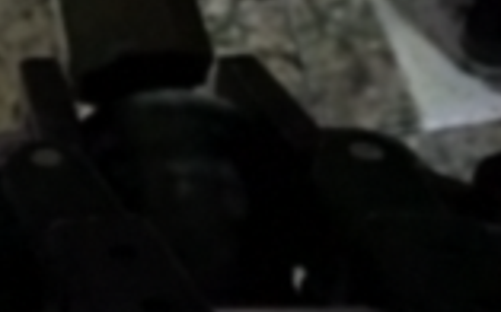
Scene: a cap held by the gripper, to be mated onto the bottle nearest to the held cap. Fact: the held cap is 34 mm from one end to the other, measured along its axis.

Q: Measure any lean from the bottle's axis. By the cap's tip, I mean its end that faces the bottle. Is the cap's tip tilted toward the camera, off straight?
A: No.

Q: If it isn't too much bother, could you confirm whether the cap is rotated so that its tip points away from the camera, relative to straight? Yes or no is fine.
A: Yes

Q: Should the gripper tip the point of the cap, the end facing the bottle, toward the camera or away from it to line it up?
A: Toward the camera

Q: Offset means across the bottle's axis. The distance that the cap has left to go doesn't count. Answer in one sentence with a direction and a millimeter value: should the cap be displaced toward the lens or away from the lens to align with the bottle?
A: It should be displaced 2.6 mm toward the lens.

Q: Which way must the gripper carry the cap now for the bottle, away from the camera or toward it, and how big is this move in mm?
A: Toward the camera, 2.6 mm.
